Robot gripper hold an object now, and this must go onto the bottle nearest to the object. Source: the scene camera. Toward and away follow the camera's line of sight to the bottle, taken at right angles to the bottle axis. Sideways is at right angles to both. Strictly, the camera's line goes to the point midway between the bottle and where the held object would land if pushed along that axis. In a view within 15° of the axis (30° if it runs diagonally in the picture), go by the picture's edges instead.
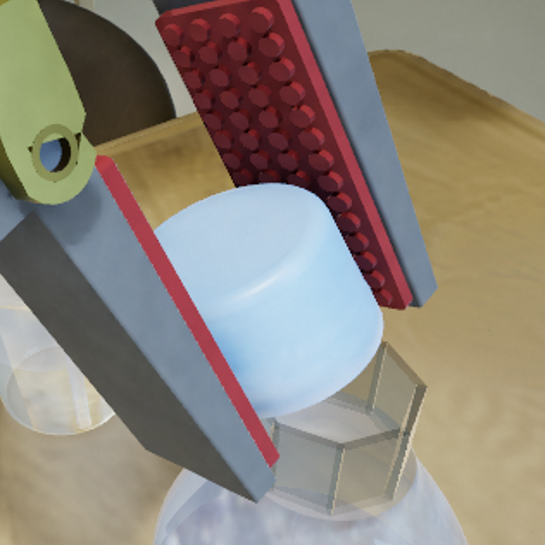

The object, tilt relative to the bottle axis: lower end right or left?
Right
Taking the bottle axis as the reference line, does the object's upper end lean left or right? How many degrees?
23.9° left
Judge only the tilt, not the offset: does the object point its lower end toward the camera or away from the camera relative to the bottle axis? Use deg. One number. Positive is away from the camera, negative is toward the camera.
-3.0
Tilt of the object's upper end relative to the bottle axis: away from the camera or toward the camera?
Away
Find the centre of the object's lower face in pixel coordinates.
(272, 348)
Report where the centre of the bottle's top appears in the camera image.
(330, 383)
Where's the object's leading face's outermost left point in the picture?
(177, 363)
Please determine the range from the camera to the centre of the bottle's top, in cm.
14.8 cm
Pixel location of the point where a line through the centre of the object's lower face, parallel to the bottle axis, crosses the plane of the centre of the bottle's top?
(269, 385)
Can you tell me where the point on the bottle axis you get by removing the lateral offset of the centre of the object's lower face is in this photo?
(336, 345)
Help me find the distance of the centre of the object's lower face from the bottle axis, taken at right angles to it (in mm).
9
